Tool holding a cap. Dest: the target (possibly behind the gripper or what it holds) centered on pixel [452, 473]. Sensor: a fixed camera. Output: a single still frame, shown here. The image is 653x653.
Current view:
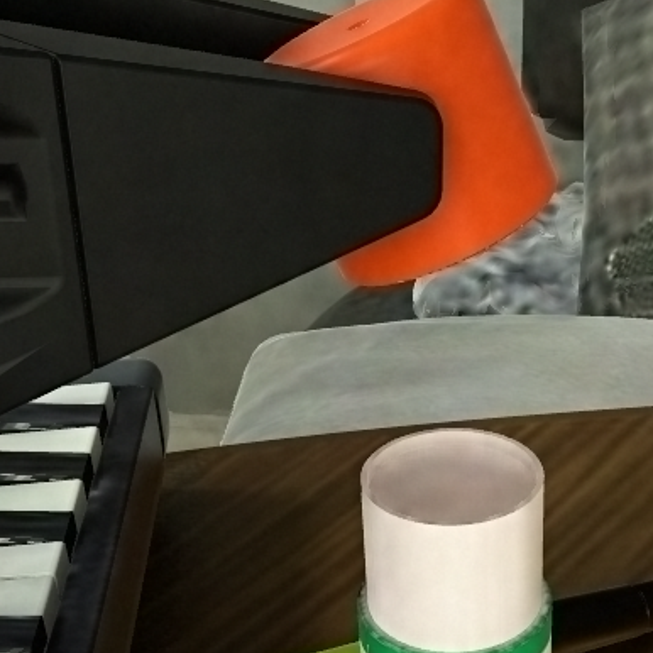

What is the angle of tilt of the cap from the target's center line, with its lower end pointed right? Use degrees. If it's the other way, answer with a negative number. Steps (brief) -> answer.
Lower end at (448, 225)
20 mm back along its center line: (371, 53)
If it were straight, that would be at (444, 39)
The difference has a component of 74.4 px left
At about 9.79 px/mm, that's 74.4 / 9.79 = 7.6 mm
Its top leans asin(7.6 / 20) = 22° that way, so its lower end points right
Answer: 22

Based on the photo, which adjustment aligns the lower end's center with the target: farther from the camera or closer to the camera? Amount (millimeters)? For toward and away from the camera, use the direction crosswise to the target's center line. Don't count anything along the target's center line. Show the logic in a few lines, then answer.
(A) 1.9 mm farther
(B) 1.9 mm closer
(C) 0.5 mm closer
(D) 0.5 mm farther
Lower end at (448, 225), target at (452, 473)
Gap along the axis ≈ 33.4 mm
Pushed straight on, it lands at (454, 481)
Its miss has a component of 8.0 px closer to the camera
Scale that way ≈ 4.3 px/mm
Offset = 8.0 / 4.3 = 1.9 mm
Answer: A

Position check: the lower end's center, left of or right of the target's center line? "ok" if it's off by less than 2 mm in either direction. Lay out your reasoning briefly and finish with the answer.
Lower end at (448, 225), target at (452, 473)
Gap along the axis ≈ 33.4 mm
Pushed straight on, it lands at (454, 481)
Its miss has a component of 1.6 px right
Scale that way ≈ 8.06 px/mm
Offset = 1.6 / 8.06 = 0.2 mm
Answer: ok

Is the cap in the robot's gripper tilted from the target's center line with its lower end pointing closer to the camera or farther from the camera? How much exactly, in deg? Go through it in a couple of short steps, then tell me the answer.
If it were straight, the cap would be seen about 69° from end-on
It's seen about 72° from end-on
Its top leans 72 - 69 = 3° farther from the camera, so its lower end points closer to the camera
Answer: closer, 3°

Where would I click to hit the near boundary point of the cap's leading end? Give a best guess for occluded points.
(448, 268)

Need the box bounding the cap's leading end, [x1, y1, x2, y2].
[342, 168, 558, 287]

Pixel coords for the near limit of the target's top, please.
(453, 526)

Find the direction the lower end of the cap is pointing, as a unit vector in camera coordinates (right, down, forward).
[0.39, 0.80, 0.46]
